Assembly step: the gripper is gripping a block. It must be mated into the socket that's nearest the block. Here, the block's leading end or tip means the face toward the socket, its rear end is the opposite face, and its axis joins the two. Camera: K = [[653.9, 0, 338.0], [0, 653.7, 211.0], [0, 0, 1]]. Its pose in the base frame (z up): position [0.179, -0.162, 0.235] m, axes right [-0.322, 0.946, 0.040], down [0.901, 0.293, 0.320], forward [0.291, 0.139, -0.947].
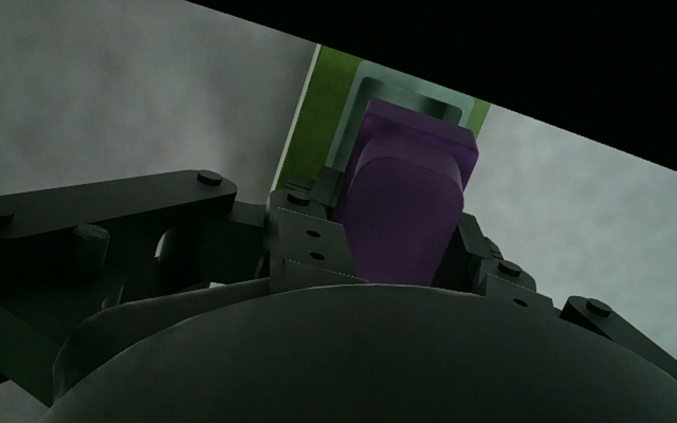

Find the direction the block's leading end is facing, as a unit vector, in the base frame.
[-0.12, 0.12, -0.98]

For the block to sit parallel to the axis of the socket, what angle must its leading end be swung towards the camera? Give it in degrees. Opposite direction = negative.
-1

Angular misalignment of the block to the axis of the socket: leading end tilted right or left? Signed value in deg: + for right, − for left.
10

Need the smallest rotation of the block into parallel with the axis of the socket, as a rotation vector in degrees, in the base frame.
[-7, -7, 0]

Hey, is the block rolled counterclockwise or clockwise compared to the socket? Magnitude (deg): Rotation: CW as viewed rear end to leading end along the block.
Counterclockwise, 1°

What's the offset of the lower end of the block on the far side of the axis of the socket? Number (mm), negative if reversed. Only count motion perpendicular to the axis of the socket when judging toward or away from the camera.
-0.6

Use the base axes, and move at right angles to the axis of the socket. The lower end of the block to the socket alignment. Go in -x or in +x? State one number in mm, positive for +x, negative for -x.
0.2

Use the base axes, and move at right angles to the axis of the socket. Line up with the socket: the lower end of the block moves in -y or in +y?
+y

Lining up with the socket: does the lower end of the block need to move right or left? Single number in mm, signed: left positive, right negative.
-0.4

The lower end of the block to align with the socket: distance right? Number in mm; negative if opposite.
0.4
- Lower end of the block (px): [386, 211]
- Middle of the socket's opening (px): [379, 186]
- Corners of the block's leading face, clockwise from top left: [370, 95], [476, 131], [400, 312], [307, 281]
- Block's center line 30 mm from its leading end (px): [380, 257]
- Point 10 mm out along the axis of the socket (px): [382, 195]
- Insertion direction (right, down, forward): [-0.04, -0.32, 0.95]
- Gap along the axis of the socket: 26.9 mm
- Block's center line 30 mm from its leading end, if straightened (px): [399, 249]
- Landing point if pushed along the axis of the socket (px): [377, 185]
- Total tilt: 10°
